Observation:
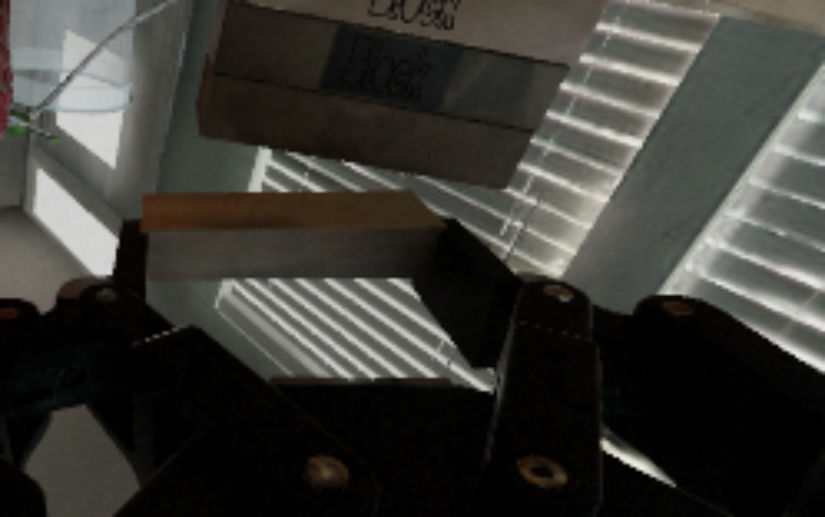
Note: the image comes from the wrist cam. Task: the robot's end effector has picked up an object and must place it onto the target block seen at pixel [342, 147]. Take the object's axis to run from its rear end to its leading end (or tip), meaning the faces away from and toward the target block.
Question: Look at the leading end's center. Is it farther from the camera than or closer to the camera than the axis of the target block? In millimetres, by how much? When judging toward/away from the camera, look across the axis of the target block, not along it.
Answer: Can't tell exactly from this view: somewhere between 13.0 mm closer and 0.0 mm. A closer look or another angle would help.
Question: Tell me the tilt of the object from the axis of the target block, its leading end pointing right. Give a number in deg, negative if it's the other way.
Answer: -11
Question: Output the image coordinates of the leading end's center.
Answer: x=284, y=208
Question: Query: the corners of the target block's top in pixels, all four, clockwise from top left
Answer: x=193, y=106, x=463, y=155, x=507, y=192, x=197, y=137
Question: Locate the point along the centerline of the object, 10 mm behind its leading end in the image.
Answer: x=281, y=242
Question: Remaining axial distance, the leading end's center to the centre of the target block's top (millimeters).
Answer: 17.6 mm
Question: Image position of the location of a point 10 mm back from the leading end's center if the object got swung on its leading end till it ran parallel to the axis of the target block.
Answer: x=273, y=241
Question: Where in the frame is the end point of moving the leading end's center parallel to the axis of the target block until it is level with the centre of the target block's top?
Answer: x=304, y=144
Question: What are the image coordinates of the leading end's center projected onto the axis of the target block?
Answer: x=320, y=209
